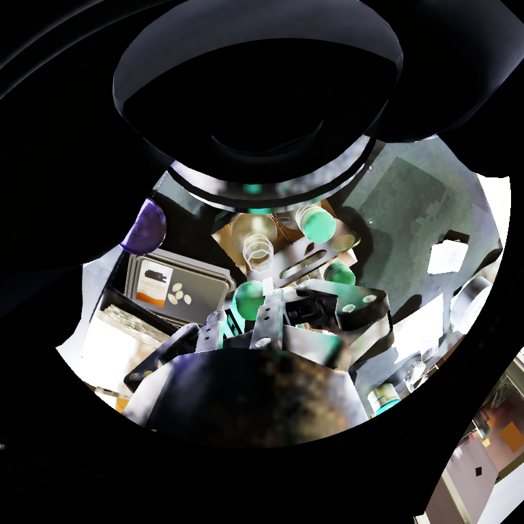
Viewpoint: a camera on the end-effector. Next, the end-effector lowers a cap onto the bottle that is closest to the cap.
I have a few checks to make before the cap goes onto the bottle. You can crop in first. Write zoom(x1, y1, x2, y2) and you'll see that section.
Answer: zoom(190, 210, 310, 330)
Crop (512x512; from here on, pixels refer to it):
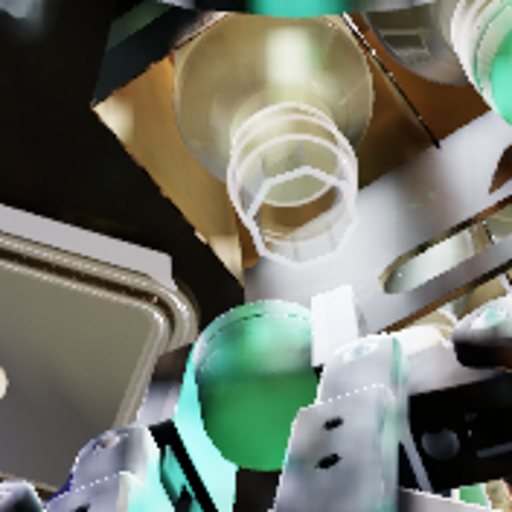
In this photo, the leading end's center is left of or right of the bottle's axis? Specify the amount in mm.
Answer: left, 11.3 mm
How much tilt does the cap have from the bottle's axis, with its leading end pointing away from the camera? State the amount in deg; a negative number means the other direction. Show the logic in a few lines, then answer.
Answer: Leading end at (263, 352)
10 mm back along its center line: (271, 392)
If it were straight, that would be at (267, 384)
The difference has a component of 9.6 px farther from the camera
At about 4.75 px/mm, that's 9.6 / 4.75 = 2.0 mm
Its tail end leans asin(2.0 / 10) = 12° that way, so its leading end points closer to the camera
=> -12
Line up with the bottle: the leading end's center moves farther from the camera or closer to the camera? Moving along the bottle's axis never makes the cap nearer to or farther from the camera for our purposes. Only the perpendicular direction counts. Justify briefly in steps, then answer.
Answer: Leading end at (263, 352), bottle at (303, 219)
Gap along the axis ≈ 12.1 mm
Pushed straight on, it lands at (258, 317)
Its miss has a component of 89.2 px farther from the camera
Scale that way ≈ 4.74 px/mm
Offset = 89.2 / 4.74 = 18.8 mm
=> closer
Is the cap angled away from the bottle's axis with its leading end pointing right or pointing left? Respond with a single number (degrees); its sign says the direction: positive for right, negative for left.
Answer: -2
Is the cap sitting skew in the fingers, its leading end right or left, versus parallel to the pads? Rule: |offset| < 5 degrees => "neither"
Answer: neither
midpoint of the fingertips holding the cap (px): (274, 366)
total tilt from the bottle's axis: 12 degrees
